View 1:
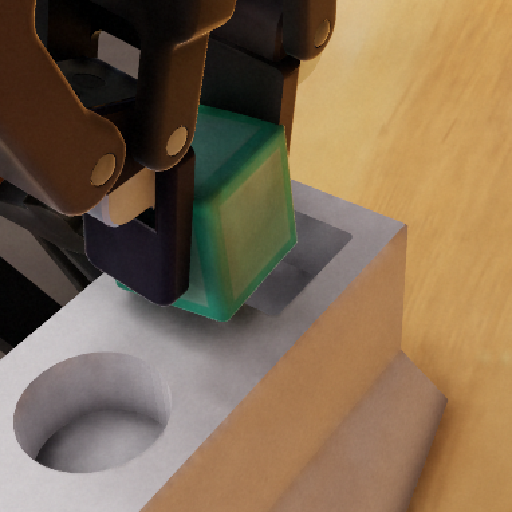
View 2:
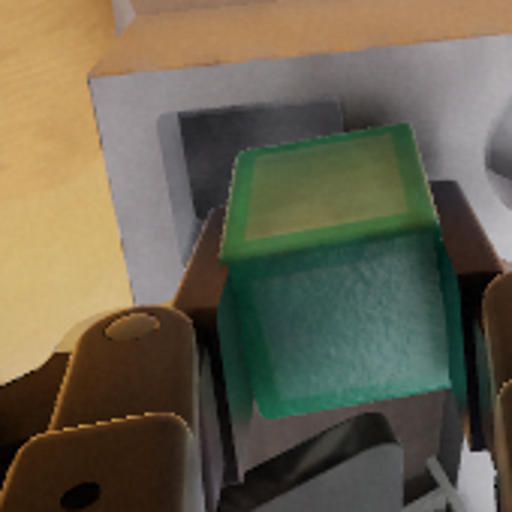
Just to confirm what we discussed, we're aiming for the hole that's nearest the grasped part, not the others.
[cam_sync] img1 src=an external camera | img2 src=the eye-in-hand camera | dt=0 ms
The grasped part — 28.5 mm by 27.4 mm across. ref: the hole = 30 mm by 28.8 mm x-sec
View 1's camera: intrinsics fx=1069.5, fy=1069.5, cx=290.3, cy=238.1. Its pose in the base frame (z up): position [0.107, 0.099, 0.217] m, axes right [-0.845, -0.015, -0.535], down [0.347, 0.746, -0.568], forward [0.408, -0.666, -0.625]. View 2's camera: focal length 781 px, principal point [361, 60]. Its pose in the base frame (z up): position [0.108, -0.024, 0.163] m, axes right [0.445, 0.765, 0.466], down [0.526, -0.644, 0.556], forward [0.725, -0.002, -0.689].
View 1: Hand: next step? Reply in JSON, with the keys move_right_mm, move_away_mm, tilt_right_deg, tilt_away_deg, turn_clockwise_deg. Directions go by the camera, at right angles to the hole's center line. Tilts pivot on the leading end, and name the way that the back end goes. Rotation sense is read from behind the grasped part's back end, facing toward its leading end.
{"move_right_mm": 11.1, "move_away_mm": 7.2, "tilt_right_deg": 3, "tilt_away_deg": -3, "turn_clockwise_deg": 4}
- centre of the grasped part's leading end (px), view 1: [208, 265]
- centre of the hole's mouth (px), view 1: [260, 250]
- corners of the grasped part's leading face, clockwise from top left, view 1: [113, 288], [192, 211], [300, 242], [226, 326]
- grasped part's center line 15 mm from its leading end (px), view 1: [198, 205]
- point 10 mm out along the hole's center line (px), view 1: [258, 213]
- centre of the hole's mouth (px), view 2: [258, 184]
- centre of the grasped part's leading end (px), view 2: [337, 206]
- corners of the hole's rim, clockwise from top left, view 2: [154, 114], [339, 94], [355, 250], [182, 270]
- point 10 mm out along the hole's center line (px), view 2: [255, 213]
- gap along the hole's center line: 3.3 mm
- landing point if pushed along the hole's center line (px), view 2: [336, 197]
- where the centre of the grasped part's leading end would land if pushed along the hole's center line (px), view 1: [209, 277]
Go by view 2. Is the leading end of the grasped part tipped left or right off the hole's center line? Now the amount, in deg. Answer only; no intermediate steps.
0°
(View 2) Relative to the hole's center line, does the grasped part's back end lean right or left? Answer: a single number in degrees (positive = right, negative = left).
0
